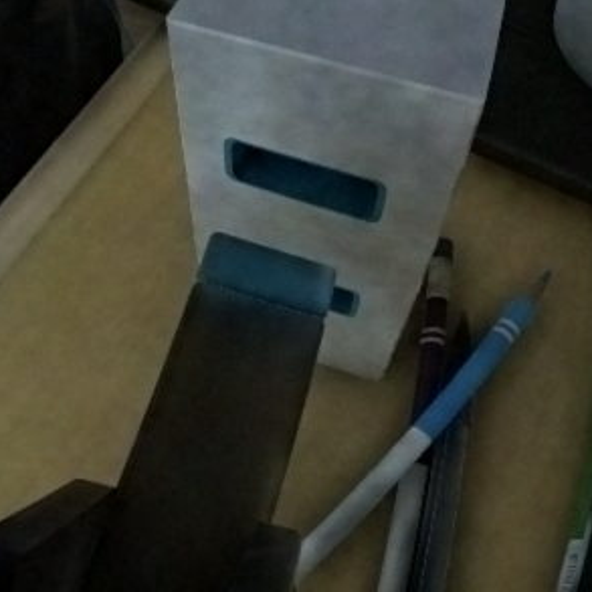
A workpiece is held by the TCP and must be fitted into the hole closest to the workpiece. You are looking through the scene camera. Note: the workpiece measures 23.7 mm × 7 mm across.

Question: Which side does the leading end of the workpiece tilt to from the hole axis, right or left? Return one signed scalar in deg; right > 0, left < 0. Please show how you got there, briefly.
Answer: Leading end at [272, 255]
50 mm back along its center line: [187, 520]
If it were straight, that would be at [147, 507]
The difference has a component of 41.8 px right
At about 6.57 px/mm, that's 41.8 / 6.57 = 6.4 mm
Its tail end leans asin(6.4 / 50) = 7° that way, so its leading end points left
=> -7
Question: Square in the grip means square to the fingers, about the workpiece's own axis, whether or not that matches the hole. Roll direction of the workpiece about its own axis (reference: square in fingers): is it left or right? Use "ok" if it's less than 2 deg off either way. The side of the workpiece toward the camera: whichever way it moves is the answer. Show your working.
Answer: Across its leading end, its midline runs from [210, 235] to [335, 273]
Square in the fingers, that would run from [209, 242] to [337, 267]
So it's rolled about 12° right
=> right
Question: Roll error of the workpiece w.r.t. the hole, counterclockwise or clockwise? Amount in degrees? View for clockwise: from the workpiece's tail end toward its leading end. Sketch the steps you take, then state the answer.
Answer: Across its leading end, its midline runs from [210, 235] to [335, 273]
Matched to the hole, that would run from [209, 242] to [337, 268]
So it's rolled about 11° clockwise
=> 11 deg clockwise
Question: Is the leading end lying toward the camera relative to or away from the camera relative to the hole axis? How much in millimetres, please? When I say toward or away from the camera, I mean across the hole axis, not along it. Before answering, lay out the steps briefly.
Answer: Leading end at [272, 255], hole at [302, 181]
Gap along the axis ≈ 16.9 mm
Pushed straight in, it lands at [304, 183]
Its miss has a component of 1.0 px away from the camera
Scale that way ≈ 2.87 px/mm
Offset = 1.0 / 2.87 = 0.3 mm
=> 0.3 mm away
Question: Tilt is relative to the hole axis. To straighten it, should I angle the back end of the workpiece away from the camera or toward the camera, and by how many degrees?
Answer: Away from the camera, 3 degrees
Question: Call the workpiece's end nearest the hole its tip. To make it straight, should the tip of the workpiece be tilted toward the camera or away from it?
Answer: The tip should be tilted 3° toward the camera.
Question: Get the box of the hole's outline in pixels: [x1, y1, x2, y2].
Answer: [230, 139, 380, 221]
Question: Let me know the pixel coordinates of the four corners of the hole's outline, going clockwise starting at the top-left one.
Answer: [230, 139], [380, 183], [372, 221], [232, 178]
